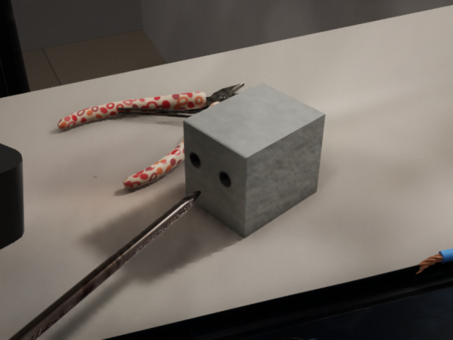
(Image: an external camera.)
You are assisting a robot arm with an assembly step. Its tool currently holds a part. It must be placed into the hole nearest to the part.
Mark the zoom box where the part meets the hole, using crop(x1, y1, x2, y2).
crop(130, 140, 240, 250)
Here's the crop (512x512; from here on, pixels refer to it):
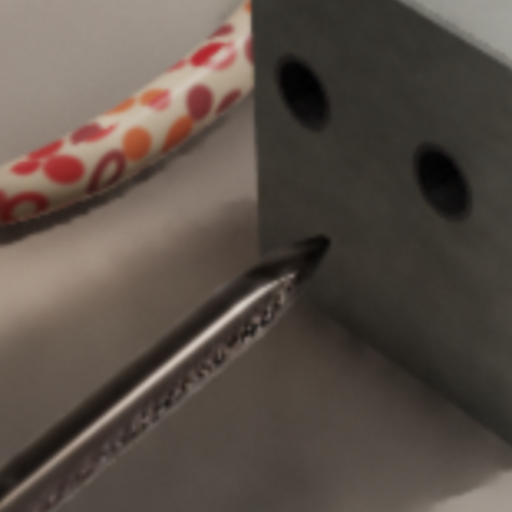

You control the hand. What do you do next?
Tilt the part's rear end 8° toward the top of the picture and 12° further from the camera, pivoting on its leading end. Move the part 0.6 mm toward the bottom of the picture and 0.8 mm nearer to the camera. Then guide it straight in.

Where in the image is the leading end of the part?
(324, 241)

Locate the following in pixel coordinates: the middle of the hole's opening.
(442, 182)

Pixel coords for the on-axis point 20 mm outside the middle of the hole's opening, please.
(266, 282)

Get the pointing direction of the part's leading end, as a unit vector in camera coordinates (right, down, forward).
[0.54, -0.45, 0.71]

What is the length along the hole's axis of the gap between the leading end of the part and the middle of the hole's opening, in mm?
12.7 mm

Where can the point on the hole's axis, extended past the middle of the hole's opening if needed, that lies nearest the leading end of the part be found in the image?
(332, 244)

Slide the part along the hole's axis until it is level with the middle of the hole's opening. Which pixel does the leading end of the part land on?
(434, 179)
